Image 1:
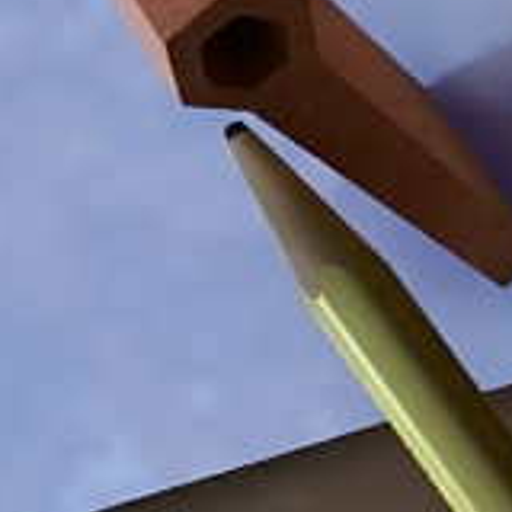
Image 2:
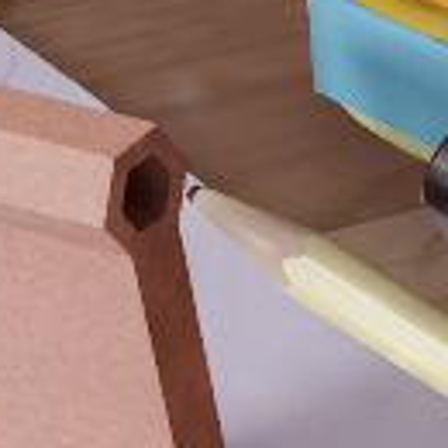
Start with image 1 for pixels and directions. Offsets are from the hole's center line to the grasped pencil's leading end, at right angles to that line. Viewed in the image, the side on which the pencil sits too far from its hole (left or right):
Left

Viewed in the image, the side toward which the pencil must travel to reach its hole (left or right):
Right

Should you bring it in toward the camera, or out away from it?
Out away from it

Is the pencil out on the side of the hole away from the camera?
No

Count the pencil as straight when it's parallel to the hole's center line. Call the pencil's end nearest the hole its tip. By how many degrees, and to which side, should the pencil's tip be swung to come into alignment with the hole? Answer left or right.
2 degrees, right

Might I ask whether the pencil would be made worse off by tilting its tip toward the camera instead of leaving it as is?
Yes

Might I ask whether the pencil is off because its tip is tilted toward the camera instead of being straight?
Yes

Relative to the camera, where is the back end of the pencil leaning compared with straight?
Away from the camera
